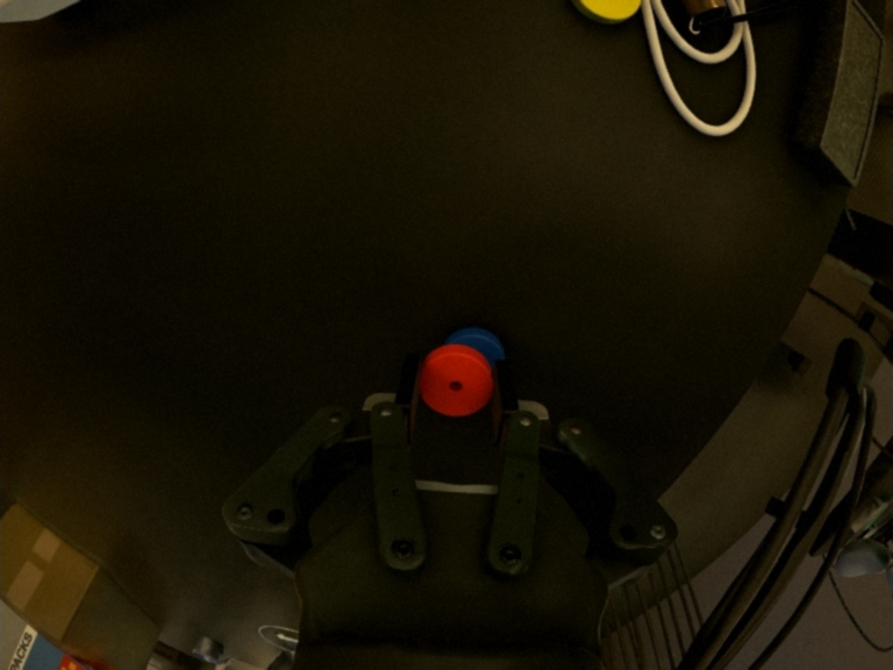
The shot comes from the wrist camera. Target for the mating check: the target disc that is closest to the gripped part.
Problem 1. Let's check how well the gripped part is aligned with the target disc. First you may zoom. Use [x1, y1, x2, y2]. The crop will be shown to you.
[370, 260, 520, 410]
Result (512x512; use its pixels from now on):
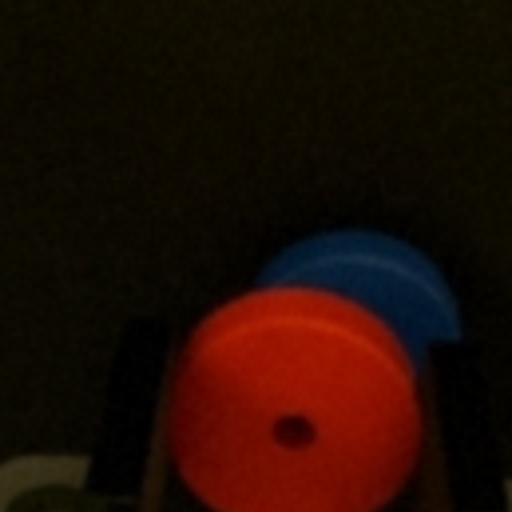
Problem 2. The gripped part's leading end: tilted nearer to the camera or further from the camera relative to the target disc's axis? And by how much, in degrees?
further, 2 degrees
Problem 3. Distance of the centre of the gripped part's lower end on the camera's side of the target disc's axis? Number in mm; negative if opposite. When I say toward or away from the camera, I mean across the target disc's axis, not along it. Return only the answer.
8
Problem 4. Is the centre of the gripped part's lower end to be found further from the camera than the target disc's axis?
no
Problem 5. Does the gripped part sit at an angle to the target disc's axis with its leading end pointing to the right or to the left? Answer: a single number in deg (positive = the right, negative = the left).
0
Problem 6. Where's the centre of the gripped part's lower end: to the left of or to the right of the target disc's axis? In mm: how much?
left, 9 mm
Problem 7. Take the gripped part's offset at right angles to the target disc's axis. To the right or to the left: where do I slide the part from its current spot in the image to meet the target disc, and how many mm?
To the right, 9 mm
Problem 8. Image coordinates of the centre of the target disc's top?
(351, 353)
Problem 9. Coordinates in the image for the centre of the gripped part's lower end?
(294, 395)
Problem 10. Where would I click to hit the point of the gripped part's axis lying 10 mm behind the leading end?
(294, 435)
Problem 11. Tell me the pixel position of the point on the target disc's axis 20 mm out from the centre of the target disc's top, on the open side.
(354, 426)
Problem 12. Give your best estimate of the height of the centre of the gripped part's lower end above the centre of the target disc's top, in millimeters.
24 mm
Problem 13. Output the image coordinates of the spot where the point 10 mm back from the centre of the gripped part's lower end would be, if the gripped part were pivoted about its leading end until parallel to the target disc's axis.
(293, 437)
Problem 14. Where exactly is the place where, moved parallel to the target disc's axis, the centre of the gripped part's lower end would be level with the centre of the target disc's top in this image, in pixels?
(296, 310)
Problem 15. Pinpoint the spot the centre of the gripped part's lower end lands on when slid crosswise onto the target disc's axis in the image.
(355, 441)
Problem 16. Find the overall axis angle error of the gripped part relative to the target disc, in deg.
2 degrees
